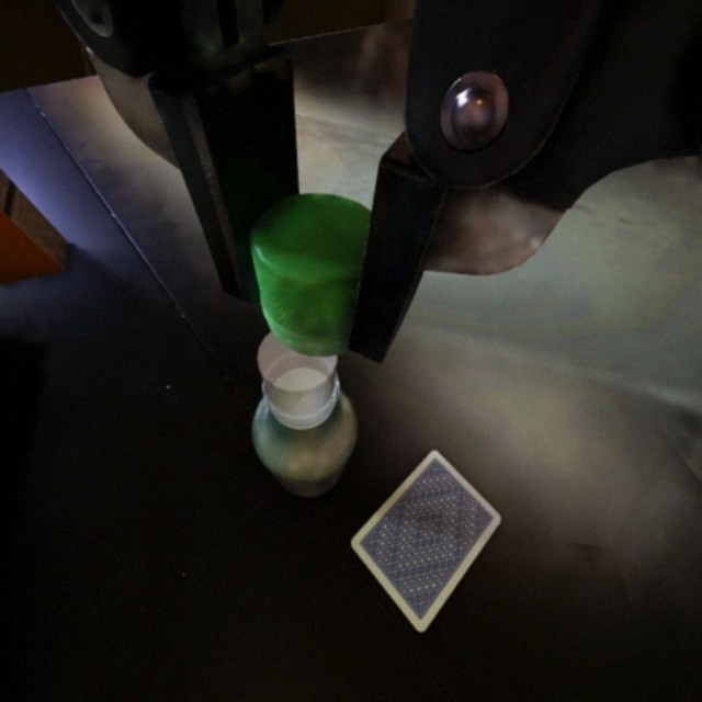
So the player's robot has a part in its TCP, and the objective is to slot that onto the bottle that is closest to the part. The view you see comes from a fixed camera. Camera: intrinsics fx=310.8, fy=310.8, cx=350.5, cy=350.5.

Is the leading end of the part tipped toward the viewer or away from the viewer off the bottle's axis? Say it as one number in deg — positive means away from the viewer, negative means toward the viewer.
-3.3
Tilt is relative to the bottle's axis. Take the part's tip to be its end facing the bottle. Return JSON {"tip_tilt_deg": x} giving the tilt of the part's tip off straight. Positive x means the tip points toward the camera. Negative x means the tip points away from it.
{"tip_tilt_deg": 3.3}
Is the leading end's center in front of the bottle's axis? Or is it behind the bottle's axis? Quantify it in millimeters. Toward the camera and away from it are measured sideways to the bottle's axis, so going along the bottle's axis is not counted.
4.4 mm behind
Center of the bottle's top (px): (298, 354)
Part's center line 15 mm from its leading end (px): (321, 264)
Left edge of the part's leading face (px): (266, 313)
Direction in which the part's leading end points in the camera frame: [-0.09, 0.53, 0.84]
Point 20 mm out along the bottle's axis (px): (293, 309)
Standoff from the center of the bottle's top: 12.6 mm
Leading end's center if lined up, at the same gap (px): (295, 328)
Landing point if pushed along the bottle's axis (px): (320, 339)
